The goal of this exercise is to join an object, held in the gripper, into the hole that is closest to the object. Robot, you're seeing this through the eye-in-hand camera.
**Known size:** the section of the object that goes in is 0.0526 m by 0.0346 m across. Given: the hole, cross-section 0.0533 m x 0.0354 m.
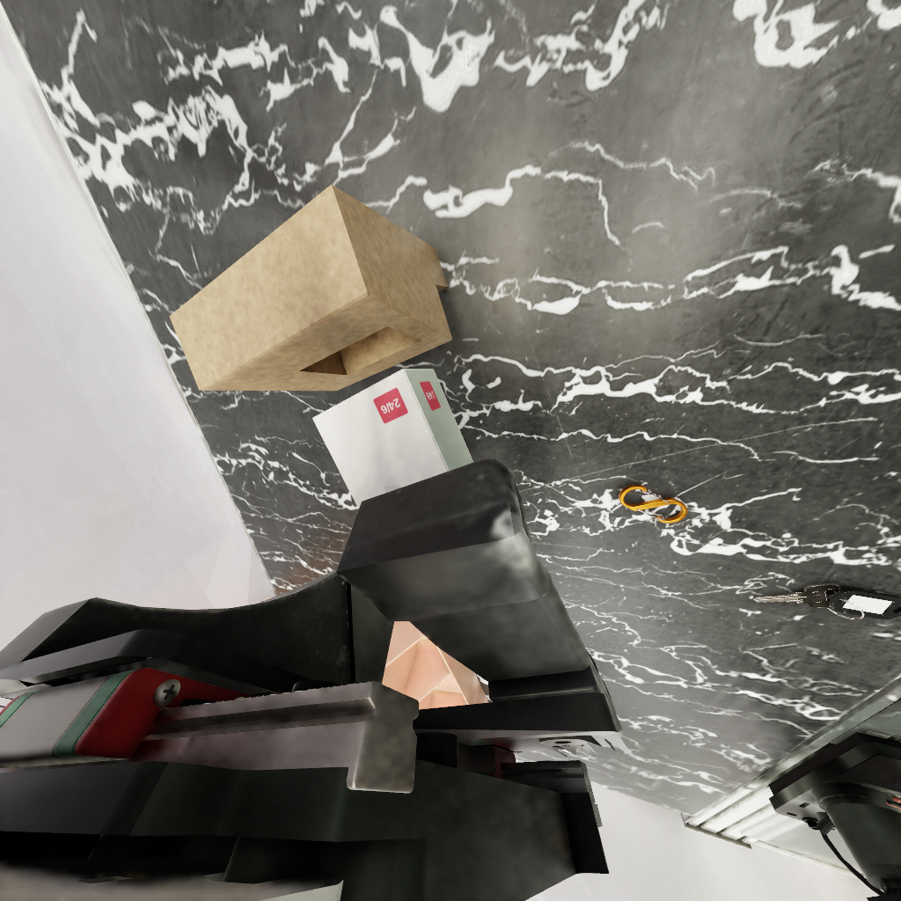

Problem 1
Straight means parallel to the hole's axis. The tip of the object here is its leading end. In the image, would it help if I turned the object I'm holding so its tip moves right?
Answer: Yes
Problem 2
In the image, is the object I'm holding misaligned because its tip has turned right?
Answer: No
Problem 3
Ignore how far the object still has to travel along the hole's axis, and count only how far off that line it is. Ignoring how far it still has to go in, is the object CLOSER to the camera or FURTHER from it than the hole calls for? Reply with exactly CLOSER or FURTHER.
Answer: CLOSER
